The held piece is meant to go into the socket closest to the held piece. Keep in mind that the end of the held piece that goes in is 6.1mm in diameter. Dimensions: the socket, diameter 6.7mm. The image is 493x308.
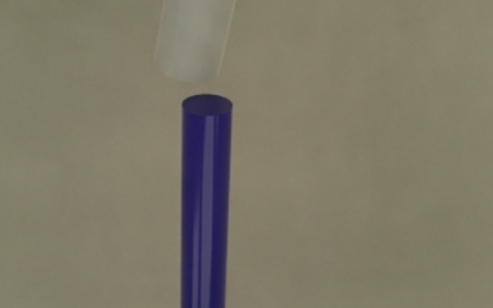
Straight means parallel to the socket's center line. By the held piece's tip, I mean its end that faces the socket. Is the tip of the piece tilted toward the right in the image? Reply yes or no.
no

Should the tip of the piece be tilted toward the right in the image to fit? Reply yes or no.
yes

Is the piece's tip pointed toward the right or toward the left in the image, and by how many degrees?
Toward the left, 10°

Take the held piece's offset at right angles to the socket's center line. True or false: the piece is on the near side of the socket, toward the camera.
True

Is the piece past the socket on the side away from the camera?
No

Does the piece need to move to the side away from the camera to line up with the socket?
Yes

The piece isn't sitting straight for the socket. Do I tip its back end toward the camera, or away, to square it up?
Away

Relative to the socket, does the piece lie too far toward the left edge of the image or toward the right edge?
It lies too far toward the right edge.

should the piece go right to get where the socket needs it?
no

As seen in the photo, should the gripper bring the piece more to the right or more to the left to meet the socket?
It should bring it more to the left.
